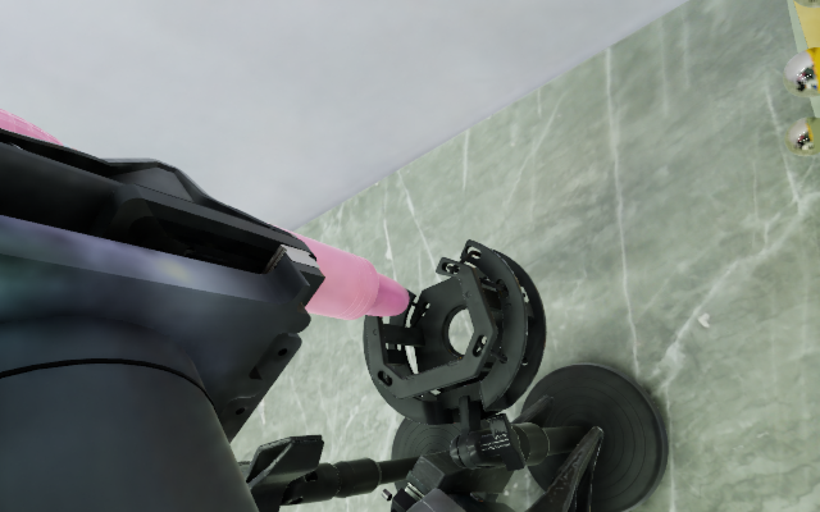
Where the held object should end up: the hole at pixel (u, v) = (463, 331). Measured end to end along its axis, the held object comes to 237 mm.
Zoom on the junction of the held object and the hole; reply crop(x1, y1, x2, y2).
crop(310, 160, 580, 430)
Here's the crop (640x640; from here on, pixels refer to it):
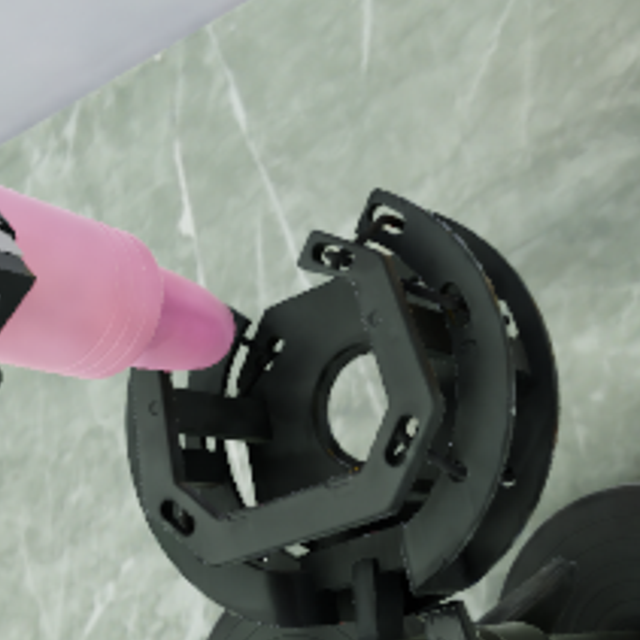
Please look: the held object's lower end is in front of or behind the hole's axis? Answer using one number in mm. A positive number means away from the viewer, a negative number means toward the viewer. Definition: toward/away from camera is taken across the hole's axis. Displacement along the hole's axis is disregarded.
18
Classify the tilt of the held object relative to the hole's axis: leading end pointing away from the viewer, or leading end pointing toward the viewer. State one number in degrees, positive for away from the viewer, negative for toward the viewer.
0
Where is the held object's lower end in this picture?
(208,333)
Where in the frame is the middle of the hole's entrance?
(364,406)
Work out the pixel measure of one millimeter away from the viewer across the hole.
3.4
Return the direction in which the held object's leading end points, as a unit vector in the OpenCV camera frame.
[0.59, 0.23, 0.77]
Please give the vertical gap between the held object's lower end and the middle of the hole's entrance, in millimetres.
45 mm
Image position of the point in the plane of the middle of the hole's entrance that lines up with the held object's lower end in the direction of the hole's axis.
(313,360)
